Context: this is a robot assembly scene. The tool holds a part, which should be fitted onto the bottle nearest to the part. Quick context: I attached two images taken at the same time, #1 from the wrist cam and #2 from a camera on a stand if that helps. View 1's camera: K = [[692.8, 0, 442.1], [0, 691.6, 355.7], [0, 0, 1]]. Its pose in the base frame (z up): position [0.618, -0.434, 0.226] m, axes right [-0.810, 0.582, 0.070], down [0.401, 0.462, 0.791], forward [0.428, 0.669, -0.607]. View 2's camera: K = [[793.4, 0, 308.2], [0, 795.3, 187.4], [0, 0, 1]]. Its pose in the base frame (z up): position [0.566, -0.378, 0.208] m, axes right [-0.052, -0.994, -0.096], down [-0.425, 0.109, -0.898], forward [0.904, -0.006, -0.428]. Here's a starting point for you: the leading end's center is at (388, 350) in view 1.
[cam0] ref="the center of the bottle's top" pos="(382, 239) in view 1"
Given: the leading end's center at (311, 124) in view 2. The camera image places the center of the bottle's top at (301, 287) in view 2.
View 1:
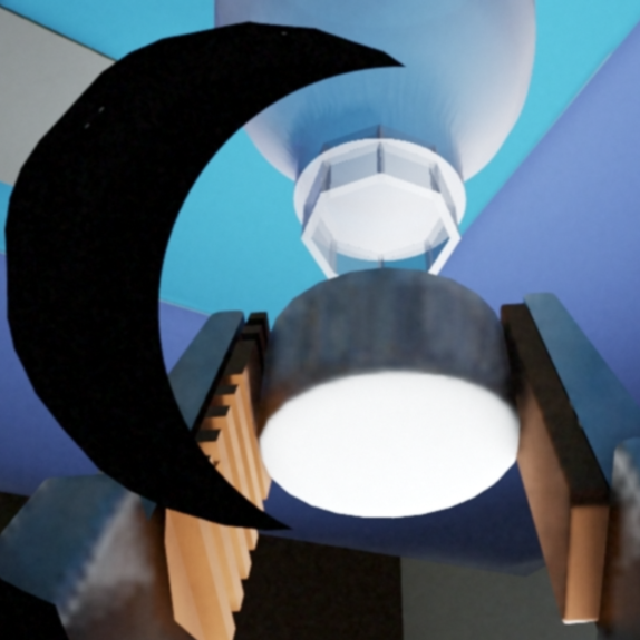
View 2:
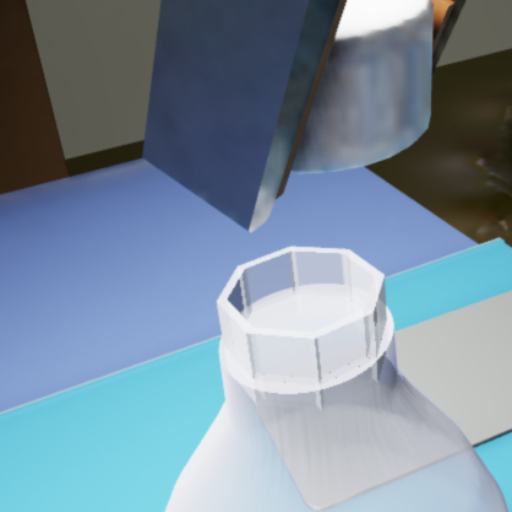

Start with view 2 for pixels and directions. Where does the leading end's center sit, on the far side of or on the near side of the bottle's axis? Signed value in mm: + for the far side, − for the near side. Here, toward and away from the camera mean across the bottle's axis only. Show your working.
View 2: leading end at (311, 124), bottle at (301, 287)
View 1: leading end at (388, 350), bottle at (382, 239)
Let g be the gap along the axis, d the offset away from view 2's camera, and s the offset to the right in view 2
s ≈ 3.8 mm
In view 2 it looks 20.3 mm out along the axis: 0.84 g + 0.54 d - 0.01 s = 20.3
In view 1 it looks 0.4 mm across the axis (right is positive): -0.78 d - 0.62 s = 0.4
Solving: g = 26.5 mm, d = -3.5 mm
Final answer: -3.5
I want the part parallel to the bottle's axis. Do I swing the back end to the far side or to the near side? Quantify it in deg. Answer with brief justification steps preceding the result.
Leading end at (311, 124)
10 mm back along its center line: (307, 48)
If it were straight, that would be at (303, 47)
The difference has a component of 0.9 px to the near side
At about 2.23 px/mm, that's 0.9 / 2.23 = 0.4 mm
Its back end leans asin(0.4 / 10) = 2° that way, so its leading end points to the far side
Final answer: 2° to the far side
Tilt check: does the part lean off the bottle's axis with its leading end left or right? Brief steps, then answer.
Leading end at (311, 124)
10 mm back along its center line: (307, 48)
If it were straight, that would be at (303, 47)
The difference has a component of 3.8 px right
At about 8.22 px/mm, that's 3.8 / 8.22 = 0.5 mm
Its back end leans asin(0.5 / 10) = 3° that way, so its leading end points left
Final answer: left
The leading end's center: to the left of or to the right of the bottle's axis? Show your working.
Leading end at (311, 124), bottle at (301, 287)
Gap along the axis ≈ 26.3 mm
Pushed straight on, it lands at (329, 298)
Its miss has a component of 26.6 px right
Scale that way ≈ 6.96 px/mm
Offset = 26.6 / 6.96 = 3.8 mm
Final answer: right
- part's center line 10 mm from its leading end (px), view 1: (390, 413)
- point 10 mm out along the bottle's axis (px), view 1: (383, 285)
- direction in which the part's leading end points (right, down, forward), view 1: [-0.08, -0.75, 0.65]
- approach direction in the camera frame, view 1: [-0.07, -0.79, 0.61]
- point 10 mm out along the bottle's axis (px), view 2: (294, 227)
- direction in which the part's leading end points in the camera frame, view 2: [0.05, 0.88, 0.46]
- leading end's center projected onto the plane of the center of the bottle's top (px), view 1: (384, 213)
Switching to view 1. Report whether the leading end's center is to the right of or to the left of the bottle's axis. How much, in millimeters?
0.5 mm right
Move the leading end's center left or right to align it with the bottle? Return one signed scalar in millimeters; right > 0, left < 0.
-0.5
